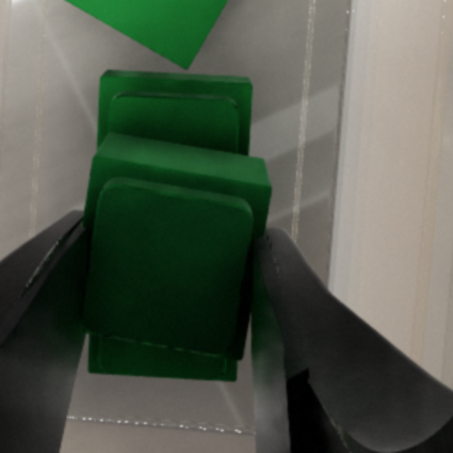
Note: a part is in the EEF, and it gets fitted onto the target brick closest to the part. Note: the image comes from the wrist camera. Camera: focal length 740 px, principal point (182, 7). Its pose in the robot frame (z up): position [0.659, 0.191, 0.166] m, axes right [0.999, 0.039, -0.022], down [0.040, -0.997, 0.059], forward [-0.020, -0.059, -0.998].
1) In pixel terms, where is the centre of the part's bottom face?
(173, 222)

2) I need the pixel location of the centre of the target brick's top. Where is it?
(167, 239)

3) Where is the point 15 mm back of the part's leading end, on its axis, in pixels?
(169, 250)

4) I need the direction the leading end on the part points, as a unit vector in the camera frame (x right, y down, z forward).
[0.04, -0.06, 1.00]

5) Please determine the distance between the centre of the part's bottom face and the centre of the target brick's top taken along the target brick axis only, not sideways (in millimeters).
1

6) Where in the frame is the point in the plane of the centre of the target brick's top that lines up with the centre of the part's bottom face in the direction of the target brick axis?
(174, 219)

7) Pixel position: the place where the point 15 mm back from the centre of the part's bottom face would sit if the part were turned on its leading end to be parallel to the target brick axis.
(170, 250)

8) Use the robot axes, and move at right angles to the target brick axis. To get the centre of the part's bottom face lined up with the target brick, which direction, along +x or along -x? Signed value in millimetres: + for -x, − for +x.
1

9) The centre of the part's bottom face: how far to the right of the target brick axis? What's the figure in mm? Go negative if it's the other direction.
1

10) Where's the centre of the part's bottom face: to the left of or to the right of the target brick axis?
Right

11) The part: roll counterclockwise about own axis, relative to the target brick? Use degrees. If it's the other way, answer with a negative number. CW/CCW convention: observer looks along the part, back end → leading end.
-7

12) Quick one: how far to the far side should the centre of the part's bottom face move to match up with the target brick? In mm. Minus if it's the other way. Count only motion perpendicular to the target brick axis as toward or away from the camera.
4

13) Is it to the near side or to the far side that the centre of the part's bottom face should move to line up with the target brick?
Far side

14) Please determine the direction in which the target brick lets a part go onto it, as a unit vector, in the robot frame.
[0.00, 0.00, -1.00]

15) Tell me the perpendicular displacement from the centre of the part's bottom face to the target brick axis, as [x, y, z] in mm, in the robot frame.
[-1.1, -4.2, 0.0]

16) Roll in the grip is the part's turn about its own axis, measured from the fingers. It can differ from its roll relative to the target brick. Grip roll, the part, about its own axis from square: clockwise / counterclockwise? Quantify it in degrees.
7 degrees clockwise

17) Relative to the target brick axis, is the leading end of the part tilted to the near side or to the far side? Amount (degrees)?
0 degrees

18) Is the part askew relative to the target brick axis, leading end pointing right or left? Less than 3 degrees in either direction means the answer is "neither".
neither

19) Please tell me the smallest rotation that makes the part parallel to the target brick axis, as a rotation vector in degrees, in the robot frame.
[0, 1, 0]

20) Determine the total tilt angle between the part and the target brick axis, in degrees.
1
